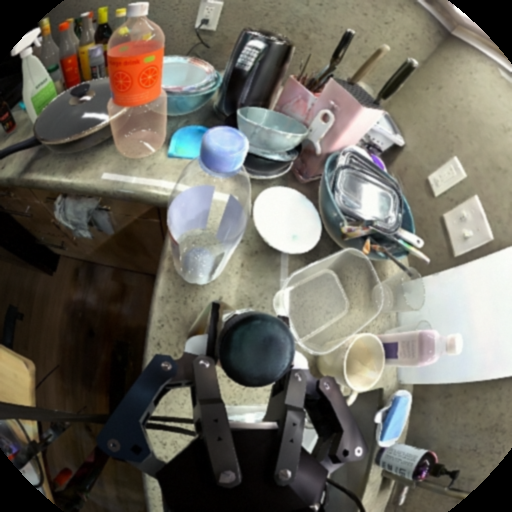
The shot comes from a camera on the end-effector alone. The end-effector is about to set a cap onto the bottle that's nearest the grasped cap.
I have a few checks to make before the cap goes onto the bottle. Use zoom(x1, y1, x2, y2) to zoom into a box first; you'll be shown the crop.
zoom(160, 270, 310, 420)
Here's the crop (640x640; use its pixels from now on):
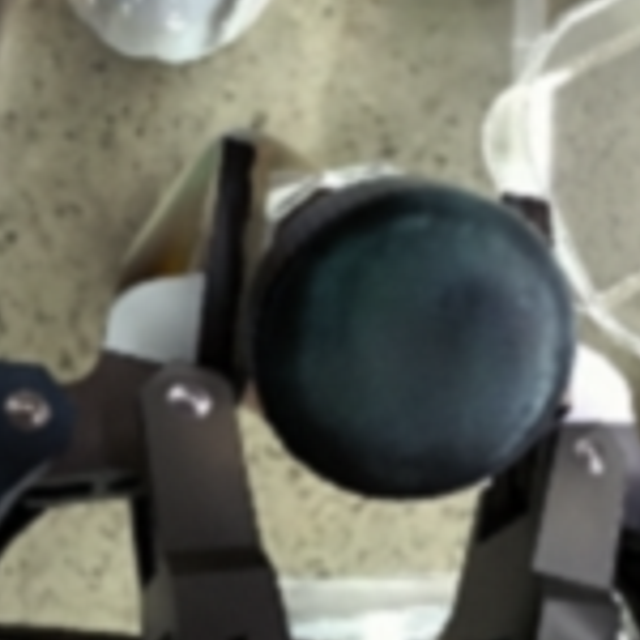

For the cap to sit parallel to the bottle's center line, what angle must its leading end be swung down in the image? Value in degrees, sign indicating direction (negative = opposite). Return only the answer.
13

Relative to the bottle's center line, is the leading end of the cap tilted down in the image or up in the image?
Up
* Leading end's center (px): (396, 323)
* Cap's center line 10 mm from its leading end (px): (415, 344)
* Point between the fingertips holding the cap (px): (375, 195)
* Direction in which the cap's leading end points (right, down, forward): [-0.24, 0.12, 0.96]
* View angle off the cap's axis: 21 degrees

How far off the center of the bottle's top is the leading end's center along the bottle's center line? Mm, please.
Hard to tell when looking along the axis: roughly 1 to 16 mm. A look from the side would settle it.
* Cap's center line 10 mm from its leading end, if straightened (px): (419, 327)
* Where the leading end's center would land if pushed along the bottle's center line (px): (374, 319)
